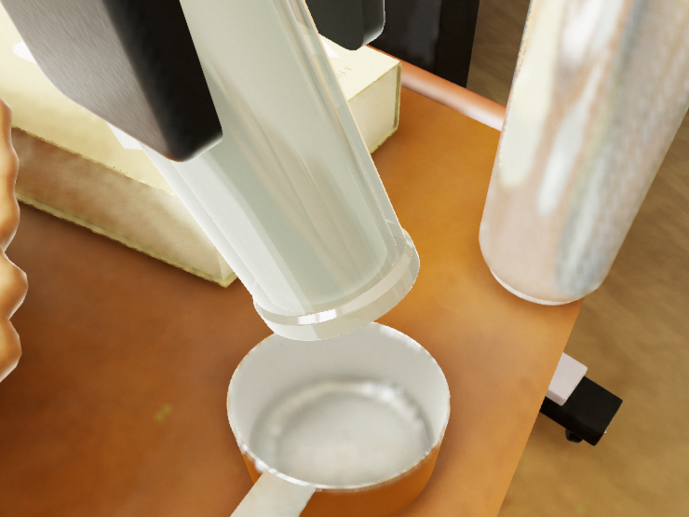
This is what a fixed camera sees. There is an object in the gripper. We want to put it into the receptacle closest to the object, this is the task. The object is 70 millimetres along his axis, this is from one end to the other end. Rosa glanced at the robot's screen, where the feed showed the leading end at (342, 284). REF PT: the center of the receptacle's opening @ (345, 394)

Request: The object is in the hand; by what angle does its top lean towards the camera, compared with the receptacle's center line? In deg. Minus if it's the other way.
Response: -9
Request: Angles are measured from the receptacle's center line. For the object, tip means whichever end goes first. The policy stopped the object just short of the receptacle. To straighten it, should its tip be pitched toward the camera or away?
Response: Its tip should be pitched away from the camera.
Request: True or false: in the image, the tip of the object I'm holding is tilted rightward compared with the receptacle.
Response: True
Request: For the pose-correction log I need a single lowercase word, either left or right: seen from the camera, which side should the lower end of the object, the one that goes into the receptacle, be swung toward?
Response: left
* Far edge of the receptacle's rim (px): (343, 319)
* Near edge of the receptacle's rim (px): (347, 485)
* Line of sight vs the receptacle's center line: 36°
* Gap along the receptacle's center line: 38.0 mm
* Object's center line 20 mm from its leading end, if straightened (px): (340, 198)
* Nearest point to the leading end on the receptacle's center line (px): (343, 284)
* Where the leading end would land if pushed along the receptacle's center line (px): (344, 393)
